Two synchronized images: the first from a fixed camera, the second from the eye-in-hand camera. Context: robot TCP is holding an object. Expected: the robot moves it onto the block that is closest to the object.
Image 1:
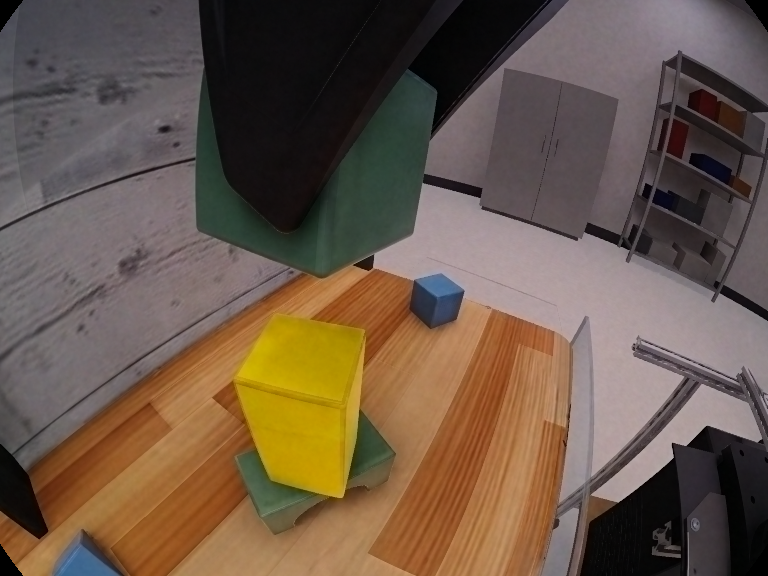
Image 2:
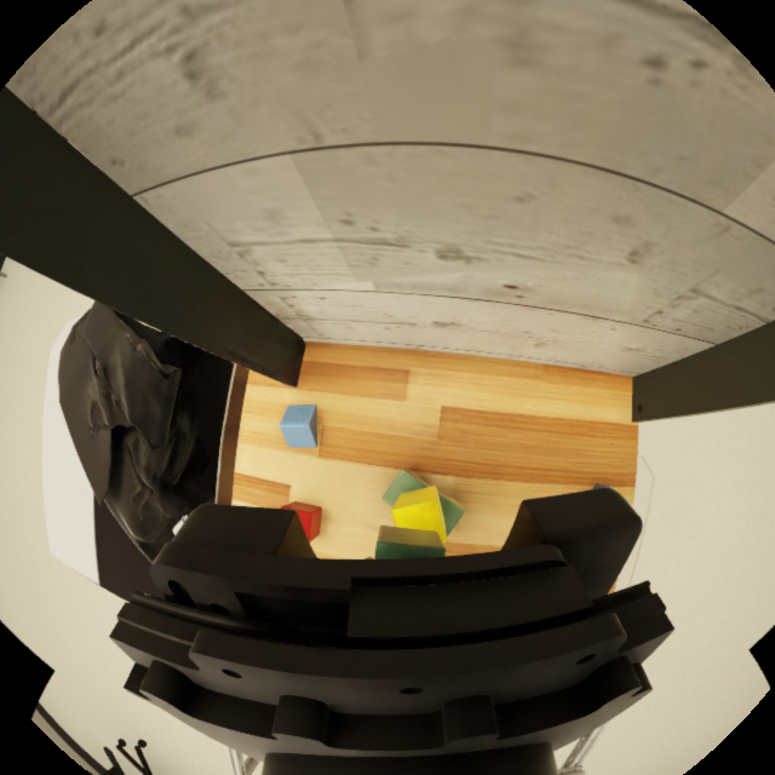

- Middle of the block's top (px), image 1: (303, 352)
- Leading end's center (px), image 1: (308, 233)
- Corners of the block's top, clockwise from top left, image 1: (274, 311), (366, 328), (345, 406), (230, 378)
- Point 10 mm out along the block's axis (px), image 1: (301, 321)
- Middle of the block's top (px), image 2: (419, 526)
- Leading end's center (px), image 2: (405, 554)
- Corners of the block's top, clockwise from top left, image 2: (390, 509), (436, 498), (447, 542), (401, 552)
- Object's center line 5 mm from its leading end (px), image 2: (405, 557)
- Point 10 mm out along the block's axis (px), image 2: (418, 530)
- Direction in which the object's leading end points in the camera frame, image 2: [0.02, 0.16, 0.99]
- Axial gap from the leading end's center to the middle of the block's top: 35.7 mm
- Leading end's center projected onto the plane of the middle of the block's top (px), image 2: (410, 535)
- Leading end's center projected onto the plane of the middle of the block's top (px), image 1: (312, 372)
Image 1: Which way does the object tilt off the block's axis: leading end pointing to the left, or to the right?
Left
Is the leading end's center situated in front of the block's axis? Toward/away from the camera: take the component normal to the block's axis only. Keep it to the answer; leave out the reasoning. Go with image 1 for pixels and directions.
Yes
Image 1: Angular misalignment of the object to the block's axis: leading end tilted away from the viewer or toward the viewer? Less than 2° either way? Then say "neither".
Toward
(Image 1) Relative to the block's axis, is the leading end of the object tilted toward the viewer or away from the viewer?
Toward
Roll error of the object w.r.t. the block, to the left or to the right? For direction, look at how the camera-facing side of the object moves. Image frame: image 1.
Left
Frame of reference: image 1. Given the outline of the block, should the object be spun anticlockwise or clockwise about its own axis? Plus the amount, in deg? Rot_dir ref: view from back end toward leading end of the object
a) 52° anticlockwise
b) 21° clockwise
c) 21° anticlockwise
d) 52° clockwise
c
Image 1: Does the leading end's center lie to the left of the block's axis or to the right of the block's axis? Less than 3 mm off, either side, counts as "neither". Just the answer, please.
neither
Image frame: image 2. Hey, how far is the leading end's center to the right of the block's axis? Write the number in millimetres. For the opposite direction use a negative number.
-3.9
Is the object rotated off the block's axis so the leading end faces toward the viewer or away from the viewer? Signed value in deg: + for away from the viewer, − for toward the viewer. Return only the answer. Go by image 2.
+1
